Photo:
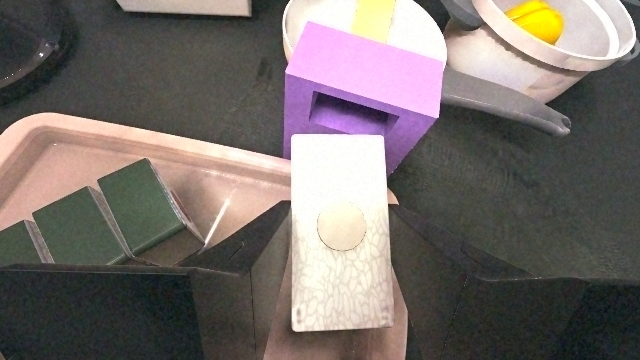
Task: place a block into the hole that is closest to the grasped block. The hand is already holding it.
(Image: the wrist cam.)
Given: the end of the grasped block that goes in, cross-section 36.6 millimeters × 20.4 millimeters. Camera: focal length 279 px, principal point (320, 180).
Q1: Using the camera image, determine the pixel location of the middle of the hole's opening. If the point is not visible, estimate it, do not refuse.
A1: (350, 118)

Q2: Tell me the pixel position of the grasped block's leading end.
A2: (334, 142)

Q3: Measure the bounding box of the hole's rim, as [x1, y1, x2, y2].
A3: [308, 90, 399, 143]

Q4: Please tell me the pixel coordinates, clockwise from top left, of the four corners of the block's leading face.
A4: (291, 132), (384, 134), (370, 150), (291, 149)

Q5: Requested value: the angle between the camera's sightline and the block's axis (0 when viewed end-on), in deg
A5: 71°

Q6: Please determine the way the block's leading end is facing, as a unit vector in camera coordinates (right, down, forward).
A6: [-0.02, -0.98, 0.20]

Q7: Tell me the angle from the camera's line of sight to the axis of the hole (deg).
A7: 51°

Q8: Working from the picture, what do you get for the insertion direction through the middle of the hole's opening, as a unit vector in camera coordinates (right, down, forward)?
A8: [0.25, -0.87, 0.43]

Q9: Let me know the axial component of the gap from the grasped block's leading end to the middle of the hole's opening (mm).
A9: 14.2 mm

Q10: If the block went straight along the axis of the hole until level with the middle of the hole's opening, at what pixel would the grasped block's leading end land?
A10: (342, 116)

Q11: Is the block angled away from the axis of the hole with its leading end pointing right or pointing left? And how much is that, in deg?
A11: Left, 16°

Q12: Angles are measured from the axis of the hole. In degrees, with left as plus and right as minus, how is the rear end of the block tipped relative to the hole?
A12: -16°

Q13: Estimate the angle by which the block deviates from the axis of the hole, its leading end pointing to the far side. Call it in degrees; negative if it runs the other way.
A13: -14

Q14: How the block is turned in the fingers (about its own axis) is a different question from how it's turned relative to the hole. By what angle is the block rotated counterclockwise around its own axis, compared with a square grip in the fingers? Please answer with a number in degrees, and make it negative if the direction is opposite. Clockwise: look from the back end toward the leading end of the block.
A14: -3
